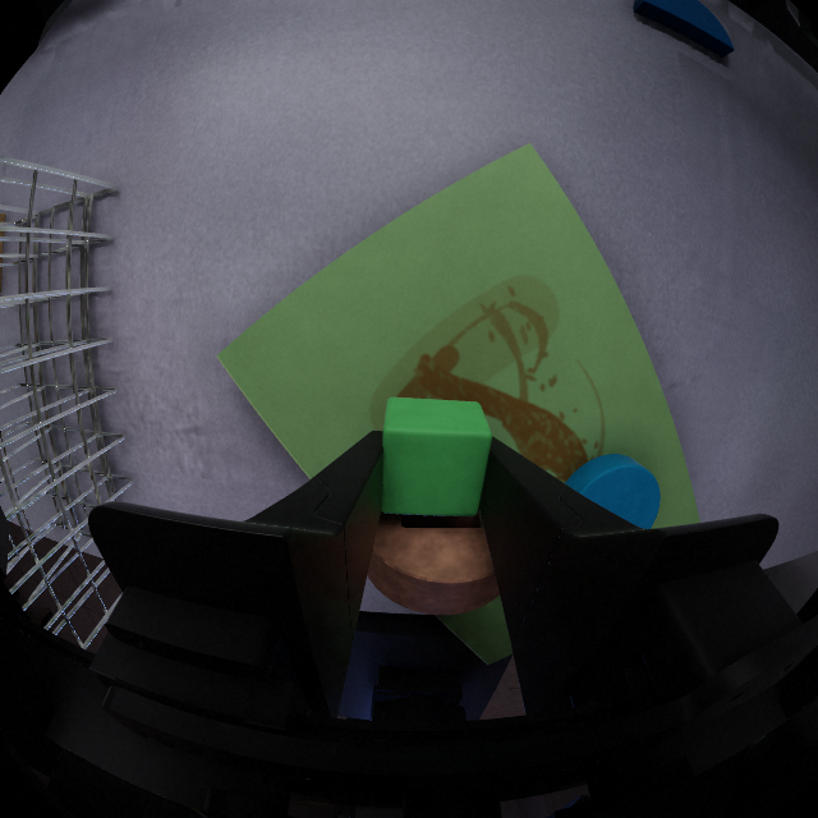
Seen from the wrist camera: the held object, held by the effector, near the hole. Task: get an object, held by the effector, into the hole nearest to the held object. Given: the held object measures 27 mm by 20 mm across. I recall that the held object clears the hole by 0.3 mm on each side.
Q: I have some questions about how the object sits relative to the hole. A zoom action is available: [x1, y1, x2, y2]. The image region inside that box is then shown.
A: [270, 350, 540, 620]
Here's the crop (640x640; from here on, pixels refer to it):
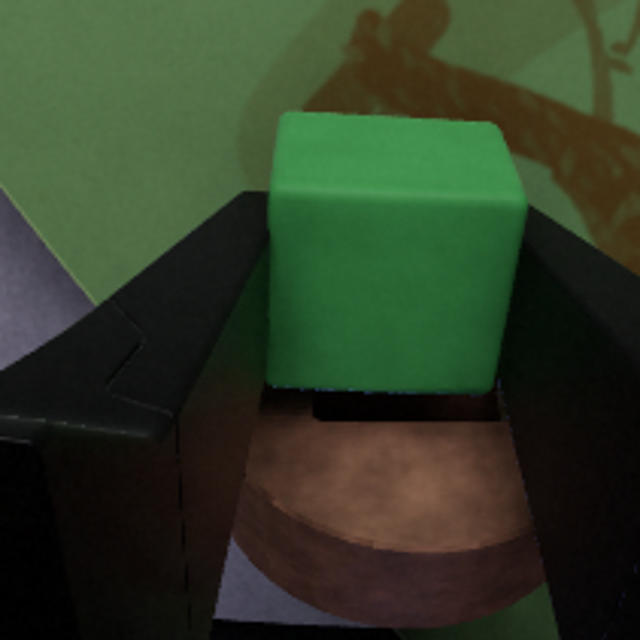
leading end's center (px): [375, 344]
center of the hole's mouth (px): [418, 360]
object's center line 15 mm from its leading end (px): [386, 242]
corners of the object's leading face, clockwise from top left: [272, 293], [472, 302], [493, 399], [262, 390]
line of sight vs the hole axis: 41.8 degrees
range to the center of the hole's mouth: 12.2 cm
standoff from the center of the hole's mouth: 0.0062 m
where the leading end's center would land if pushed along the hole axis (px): [373, 376]
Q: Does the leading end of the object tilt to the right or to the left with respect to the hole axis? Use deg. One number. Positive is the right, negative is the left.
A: -0.9
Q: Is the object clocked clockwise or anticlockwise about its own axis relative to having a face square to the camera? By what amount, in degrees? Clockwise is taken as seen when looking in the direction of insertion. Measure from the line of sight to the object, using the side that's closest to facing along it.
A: 6.0 degrees anticlockwise
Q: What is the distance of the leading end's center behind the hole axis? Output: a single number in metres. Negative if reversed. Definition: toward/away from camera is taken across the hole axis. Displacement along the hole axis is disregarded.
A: -0.0035
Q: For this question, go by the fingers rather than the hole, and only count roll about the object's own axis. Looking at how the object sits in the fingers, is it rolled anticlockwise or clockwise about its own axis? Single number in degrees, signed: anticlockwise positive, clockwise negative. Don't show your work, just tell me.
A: -0.6
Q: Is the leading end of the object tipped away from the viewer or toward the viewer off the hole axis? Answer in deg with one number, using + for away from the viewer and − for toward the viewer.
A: -10.0
